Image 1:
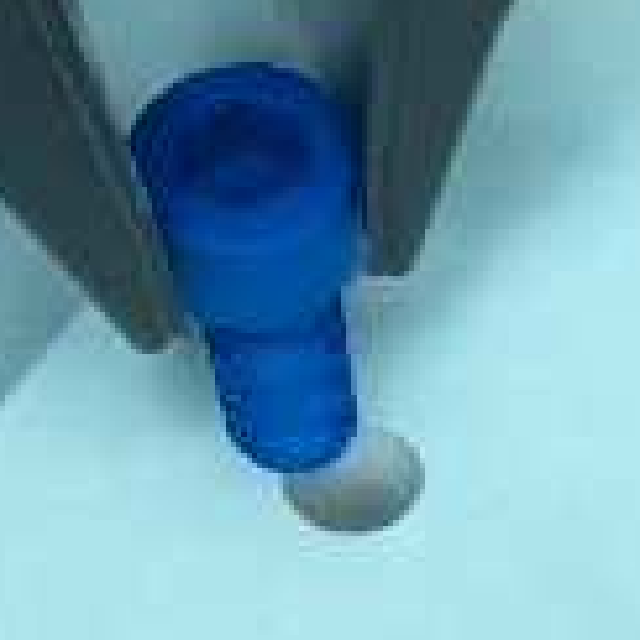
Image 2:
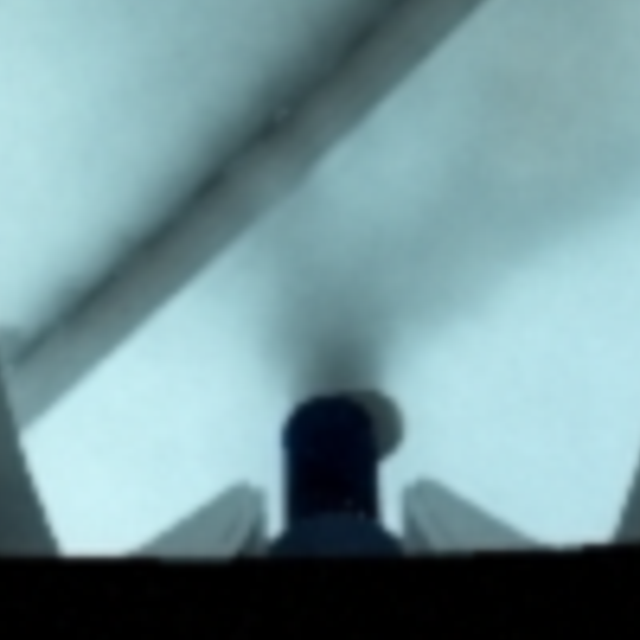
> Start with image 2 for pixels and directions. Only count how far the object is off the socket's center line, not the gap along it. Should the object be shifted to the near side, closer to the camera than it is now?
No
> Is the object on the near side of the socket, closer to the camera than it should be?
Yes
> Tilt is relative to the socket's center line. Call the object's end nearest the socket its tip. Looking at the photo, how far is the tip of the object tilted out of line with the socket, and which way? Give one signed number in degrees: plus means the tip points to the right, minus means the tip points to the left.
8°
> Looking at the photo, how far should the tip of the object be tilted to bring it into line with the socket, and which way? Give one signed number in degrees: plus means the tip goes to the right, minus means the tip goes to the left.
-8°
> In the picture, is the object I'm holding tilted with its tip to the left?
No
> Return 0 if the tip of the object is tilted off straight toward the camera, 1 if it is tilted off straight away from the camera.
0
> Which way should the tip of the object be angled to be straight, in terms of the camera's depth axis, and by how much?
Away from the camera, 2°
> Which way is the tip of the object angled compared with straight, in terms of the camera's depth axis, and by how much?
Toward the camera, 2°
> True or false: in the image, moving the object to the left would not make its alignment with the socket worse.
False
